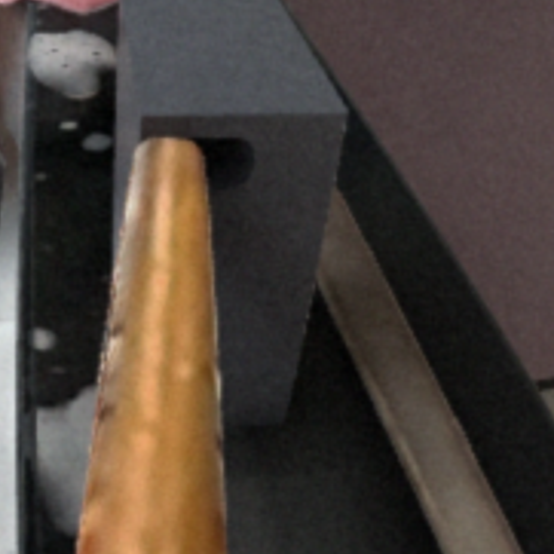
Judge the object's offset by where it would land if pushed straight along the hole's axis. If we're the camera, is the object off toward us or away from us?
toward us

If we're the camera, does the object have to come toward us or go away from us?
away from us

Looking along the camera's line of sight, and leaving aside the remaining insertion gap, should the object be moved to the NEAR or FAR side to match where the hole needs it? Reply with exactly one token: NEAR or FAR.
FAR

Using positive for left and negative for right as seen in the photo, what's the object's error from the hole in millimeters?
+6.3 mm

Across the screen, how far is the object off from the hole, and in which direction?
6.3 mm to the left

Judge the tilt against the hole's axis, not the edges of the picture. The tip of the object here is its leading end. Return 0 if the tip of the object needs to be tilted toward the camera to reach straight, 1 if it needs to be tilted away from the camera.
1

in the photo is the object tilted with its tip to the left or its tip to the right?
right

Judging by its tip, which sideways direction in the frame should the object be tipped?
Left
